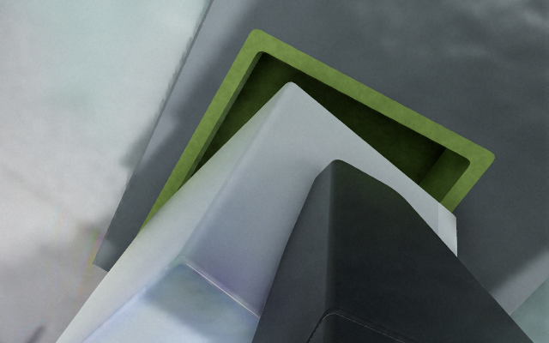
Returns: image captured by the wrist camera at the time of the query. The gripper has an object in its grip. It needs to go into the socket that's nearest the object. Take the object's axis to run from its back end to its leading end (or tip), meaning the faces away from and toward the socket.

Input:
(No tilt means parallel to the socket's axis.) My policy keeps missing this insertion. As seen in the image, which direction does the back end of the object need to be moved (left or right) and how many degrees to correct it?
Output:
Right, 2.3 degrees
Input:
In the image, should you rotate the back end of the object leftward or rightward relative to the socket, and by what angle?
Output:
Rightward, 2.3°
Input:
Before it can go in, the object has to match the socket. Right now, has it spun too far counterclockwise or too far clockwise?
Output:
clockwise
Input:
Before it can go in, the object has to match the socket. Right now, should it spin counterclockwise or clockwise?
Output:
counterclockwise
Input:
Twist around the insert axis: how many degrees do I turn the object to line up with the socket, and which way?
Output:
12.4°, counterclockwise
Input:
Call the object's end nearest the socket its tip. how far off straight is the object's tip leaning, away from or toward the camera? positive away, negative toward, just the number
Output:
-4.8°
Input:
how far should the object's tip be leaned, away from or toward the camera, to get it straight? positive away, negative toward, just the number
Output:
+4.8°
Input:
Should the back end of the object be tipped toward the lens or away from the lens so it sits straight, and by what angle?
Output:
Toward the lens, 4.8°
